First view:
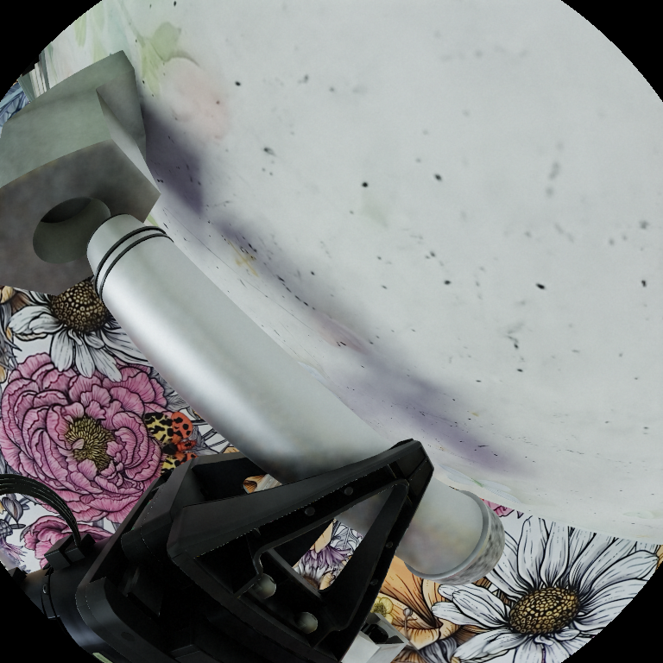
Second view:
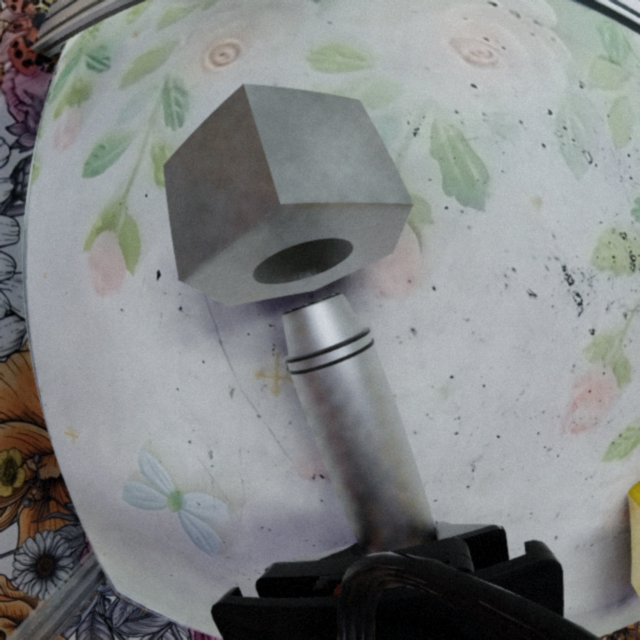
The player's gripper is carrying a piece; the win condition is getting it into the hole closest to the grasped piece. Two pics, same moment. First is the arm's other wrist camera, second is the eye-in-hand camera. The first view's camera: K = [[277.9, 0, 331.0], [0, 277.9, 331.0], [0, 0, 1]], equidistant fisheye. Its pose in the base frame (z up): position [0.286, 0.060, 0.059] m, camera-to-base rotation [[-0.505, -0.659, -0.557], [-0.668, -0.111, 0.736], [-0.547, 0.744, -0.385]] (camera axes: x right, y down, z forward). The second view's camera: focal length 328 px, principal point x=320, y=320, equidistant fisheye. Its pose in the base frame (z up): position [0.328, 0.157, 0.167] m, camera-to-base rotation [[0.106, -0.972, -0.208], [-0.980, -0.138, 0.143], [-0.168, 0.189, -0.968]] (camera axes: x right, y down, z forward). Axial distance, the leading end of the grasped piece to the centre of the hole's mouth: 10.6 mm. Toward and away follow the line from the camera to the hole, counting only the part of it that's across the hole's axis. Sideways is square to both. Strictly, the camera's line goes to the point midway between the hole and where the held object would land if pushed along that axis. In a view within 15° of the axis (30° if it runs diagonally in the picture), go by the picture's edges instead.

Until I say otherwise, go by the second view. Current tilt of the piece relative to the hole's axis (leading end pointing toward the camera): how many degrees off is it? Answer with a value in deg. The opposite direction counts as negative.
11

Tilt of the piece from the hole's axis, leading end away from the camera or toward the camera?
toward
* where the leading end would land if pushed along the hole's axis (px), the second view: x=303, y=276

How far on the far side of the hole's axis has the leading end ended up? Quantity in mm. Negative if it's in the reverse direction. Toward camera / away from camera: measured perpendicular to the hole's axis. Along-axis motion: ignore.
14.6
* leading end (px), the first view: x=111, y=238
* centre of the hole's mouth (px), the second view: x=303, y=263
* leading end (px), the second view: x=311, y=302
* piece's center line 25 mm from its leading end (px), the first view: x=144, y=280

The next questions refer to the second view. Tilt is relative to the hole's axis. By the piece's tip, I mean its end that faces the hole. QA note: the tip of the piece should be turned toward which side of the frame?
Right
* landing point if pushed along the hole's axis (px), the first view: x=104, y=220
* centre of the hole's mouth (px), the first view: x=72, y=232
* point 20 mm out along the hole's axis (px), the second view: x=321, y=319
